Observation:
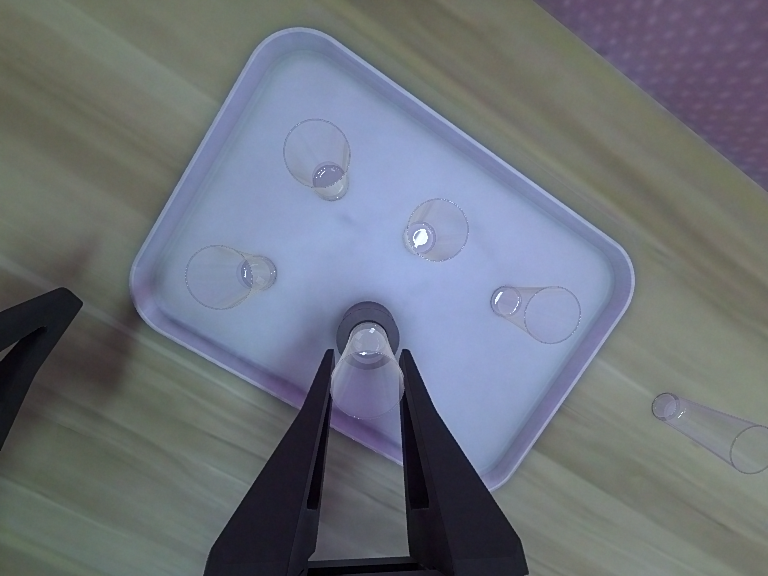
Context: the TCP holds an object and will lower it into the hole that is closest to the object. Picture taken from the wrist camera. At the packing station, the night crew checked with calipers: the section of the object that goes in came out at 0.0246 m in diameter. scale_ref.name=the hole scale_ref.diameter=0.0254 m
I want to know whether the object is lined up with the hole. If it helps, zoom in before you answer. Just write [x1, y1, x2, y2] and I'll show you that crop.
[310, 300, 430, 420]
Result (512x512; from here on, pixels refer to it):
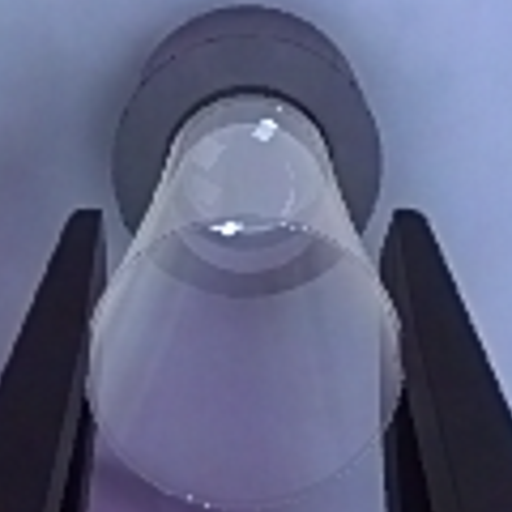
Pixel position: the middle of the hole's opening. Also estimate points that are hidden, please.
(247, 168)
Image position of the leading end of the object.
(249, 168)
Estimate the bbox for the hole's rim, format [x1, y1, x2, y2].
[162, 85, 332, 250]
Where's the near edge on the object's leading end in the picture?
(247, 91)
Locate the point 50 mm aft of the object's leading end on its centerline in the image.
(243, 344)
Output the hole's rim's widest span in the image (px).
170 px
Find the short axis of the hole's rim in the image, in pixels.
164 px
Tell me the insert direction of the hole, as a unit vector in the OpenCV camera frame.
[-0.06, -0.10, 0.99]
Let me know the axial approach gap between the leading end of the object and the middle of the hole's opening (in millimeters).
1.4 mm
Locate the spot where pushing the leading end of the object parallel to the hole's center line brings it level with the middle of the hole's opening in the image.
(249, 165)
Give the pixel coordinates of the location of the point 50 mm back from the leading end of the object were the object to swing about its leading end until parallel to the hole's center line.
(251, 302)
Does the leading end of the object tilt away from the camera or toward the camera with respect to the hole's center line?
Toward
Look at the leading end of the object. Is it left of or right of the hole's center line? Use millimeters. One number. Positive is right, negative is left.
0.2
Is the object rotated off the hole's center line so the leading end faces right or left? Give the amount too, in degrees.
Right, 1.1°
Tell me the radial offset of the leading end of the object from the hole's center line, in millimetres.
0.4 mm
